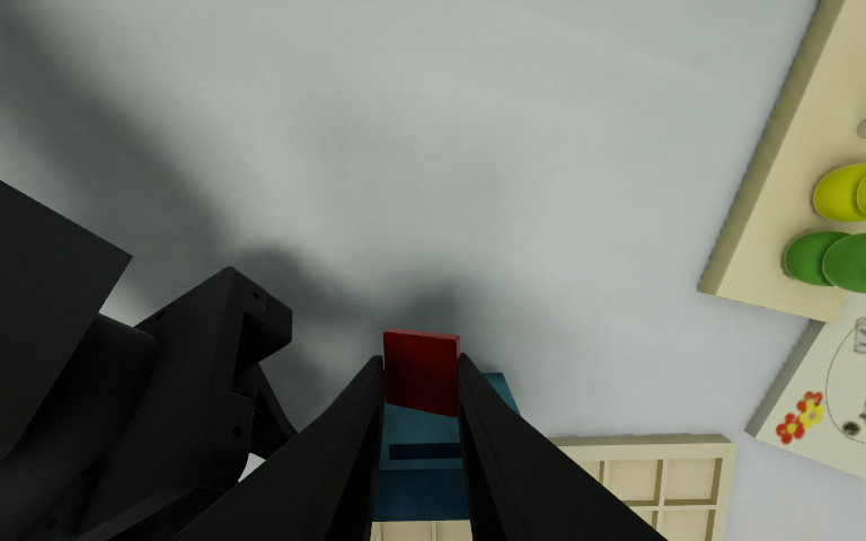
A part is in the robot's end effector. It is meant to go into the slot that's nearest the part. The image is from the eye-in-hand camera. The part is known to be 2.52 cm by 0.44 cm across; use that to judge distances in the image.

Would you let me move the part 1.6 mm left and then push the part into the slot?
Not yet. That move goes the wrong way. Turn the part 21 degrees counterclockwise, as seen from its tail end. Move the part 1.6 mm right. Then push it straight in.

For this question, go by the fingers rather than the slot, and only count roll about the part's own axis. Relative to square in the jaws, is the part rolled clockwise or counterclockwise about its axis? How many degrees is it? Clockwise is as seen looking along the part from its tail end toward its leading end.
clockwise, 23 degrees

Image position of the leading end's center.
(422, 407)

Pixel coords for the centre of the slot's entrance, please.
(428, 450)

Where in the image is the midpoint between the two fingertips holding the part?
(419, 368)

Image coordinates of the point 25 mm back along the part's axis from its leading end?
(420, 334)

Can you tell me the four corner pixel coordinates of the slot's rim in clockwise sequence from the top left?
(388, 444), (469, 442), (471, 458), (385, 459)

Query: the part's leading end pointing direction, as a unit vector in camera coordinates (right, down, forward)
[0.02, 0.99, 0.13]

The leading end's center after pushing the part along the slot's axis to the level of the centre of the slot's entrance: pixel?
(424, 451)

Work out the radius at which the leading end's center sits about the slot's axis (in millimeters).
1.6 mm
